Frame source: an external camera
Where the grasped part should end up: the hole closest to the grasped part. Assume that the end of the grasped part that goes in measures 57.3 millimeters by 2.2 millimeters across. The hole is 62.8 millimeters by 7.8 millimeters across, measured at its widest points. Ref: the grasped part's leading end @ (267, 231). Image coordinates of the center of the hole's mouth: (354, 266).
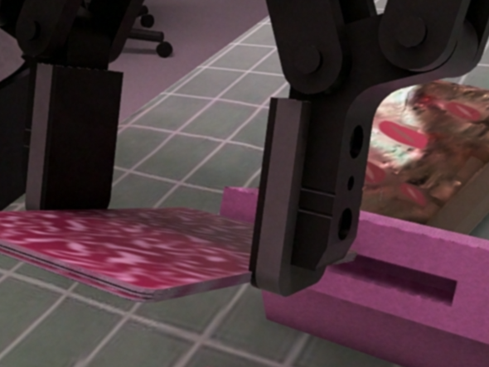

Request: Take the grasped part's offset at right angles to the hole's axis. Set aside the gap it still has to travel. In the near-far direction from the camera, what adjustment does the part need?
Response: Move it nearer the camera.

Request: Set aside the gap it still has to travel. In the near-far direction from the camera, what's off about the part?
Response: It's too far from the camera.

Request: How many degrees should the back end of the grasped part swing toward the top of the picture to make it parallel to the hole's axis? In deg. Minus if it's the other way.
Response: 1.1

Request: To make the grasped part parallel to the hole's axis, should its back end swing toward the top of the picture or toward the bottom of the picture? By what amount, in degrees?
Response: Up, 1.1 degrees

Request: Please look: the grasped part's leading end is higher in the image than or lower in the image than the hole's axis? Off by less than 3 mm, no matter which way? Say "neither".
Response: Higher

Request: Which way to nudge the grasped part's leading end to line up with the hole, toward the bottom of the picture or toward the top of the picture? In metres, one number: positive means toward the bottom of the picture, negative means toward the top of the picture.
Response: 0.0131
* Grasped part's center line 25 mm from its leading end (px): (218, 235)
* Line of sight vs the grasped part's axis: 29.1 degrees
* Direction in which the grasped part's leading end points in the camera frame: [0.50, 0.07, 0.86]
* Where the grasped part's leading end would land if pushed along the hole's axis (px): (316, 228)
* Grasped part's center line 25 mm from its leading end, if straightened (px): (218, 233)
